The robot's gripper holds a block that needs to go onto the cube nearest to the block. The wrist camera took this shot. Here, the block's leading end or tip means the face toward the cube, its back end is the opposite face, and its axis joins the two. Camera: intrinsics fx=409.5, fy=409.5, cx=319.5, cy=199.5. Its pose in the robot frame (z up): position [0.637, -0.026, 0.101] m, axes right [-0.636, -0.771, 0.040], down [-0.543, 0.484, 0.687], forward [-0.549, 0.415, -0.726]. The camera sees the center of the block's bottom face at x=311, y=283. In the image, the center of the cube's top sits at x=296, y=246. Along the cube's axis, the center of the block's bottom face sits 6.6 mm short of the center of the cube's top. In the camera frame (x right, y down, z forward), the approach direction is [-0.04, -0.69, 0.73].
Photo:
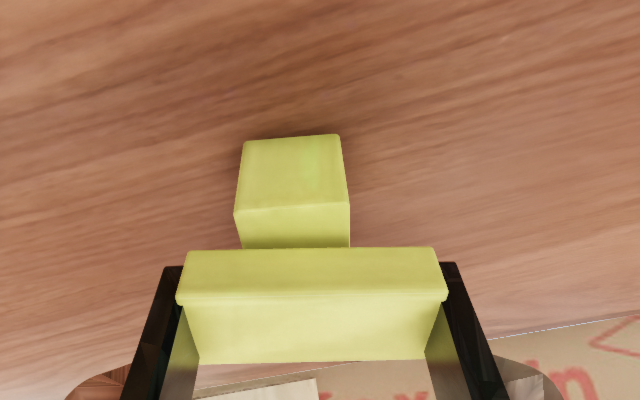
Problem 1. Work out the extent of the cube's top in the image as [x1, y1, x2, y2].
[228, 202, 352, 282]
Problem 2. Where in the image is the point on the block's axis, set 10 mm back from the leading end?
x=312, y=315
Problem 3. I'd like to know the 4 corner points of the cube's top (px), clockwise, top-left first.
x=228, y=212, x=350, y=202, x=352, y=274, x=251, y=282
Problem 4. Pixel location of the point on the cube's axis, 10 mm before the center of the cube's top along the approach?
x=296, y=277
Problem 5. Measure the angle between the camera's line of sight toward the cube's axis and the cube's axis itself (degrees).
49.8°
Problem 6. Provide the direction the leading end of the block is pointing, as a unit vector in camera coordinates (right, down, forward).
[-0.03, -0.64, 0.77]
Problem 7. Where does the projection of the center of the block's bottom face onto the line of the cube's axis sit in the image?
x=296, y=266
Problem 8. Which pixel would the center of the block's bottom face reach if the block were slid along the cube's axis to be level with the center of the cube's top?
x=310, y=263
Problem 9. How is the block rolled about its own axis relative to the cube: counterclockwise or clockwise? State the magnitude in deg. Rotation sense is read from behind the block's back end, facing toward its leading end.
Clockwise, 5.3°
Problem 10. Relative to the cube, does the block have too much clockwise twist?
Yes.
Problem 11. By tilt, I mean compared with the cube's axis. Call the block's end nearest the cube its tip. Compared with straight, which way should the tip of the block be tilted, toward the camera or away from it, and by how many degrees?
Toward the camera, 3.9°
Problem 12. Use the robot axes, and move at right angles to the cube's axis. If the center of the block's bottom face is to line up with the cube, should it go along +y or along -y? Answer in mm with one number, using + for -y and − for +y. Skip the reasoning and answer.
2.1
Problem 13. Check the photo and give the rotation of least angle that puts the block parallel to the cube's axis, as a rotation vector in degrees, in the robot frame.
[-2, -3, 0]
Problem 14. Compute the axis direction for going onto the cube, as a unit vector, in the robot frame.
[0.00, 0.00, -1.00]
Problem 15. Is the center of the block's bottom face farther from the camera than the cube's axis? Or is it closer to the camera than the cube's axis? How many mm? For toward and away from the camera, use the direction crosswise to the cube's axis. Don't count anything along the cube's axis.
Farther, 7.7 mm
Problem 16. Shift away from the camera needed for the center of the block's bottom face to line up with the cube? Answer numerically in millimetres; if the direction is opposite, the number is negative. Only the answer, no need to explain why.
-7.7
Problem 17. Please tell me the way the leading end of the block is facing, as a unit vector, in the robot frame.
[-0.06, 0.04, -1.00]
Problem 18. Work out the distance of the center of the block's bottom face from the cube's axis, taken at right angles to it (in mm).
8.6 mm
